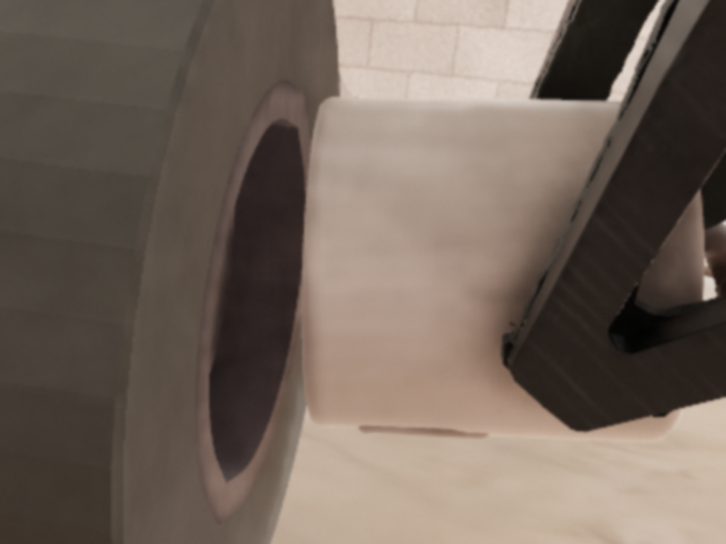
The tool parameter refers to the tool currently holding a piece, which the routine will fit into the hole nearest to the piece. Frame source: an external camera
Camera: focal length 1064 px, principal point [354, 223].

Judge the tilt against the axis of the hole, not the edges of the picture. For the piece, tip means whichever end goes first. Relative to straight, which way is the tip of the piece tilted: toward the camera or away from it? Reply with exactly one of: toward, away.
toward
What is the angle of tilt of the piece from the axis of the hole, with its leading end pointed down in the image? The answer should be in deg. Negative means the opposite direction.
+6
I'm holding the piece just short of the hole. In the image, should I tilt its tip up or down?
Up
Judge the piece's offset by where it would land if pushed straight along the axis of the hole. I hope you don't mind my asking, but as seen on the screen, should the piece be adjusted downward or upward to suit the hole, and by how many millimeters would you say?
Downward, 5.3 mm
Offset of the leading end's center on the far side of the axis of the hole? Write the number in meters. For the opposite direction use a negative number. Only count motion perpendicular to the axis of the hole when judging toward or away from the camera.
+0.0064
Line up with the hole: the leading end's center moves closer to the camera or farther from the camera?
closer
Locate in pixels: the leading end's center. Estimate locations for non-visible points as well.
[318, 260]
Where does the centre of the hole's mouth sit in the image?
[264, 296]
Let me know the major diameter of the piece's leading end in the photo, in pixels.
329
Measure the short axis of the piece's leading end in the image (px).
30
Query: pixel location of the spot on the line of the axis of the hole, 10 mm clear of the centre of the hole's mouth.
[344, 307]
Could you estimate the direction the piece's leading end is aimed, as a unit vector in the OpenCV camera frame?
[-1.00, -0.03, 0.06]
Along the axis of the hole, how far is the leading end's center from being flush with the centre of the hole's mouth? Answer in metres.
0.0049 m
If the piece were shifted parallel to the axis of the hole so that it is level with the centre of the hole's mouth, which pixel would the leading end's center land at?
[281, 255]
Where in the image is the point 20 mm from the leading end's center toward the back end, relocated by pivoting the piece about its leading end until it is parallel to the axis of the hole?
[474, 282]
